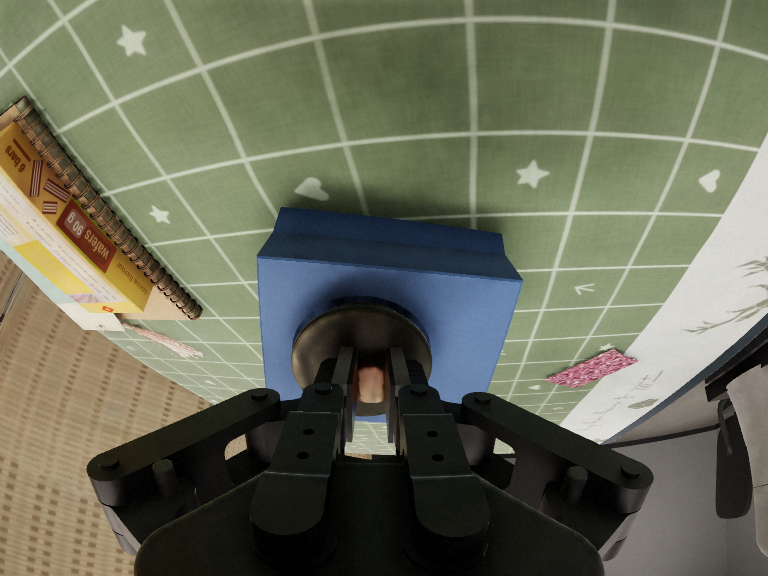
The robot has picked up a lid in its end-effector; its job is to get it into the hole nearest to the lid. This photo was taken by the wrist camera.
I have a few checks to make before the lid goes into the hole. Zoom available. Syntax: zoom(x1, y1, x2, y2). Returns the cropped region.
zoom(240, 220, 490, 470)
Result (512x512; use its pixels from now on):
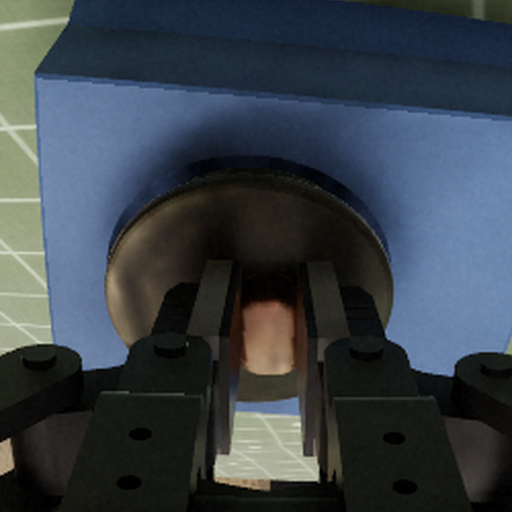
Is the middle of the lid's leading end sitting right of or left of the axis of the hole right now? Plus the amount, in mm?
Right, 0.2 mm
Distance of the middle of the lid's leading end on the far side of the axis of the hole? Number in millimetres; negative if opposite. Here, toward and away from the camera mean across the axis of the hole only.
-4.7
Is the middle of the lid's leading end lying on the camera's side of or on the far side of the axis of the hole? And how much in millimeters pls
Camera's side, 4.7 mm
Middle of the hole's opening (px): (248, 279)
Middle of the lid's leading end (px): (250, 263)
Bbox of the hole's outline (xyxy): [106, 155, 391, 379]
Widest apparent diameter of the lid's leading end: 225 px
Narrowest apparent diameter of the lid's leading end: 178 px
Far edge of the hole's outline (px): (243, 379)
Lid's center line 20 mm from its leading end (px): (247, 324)
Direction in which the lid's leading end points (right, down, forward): [-0.02, -0.48, 0.88]
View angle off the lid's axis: 37°
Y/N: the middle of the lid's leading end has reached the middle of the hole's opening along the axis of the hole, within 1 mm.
Yes
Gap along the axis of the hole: 0.3 mm
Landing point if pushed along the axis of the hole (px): (250, 262)
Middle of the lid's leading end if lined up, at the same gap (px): (248, 280)
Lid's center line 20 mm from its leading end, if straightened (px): (247, 324)
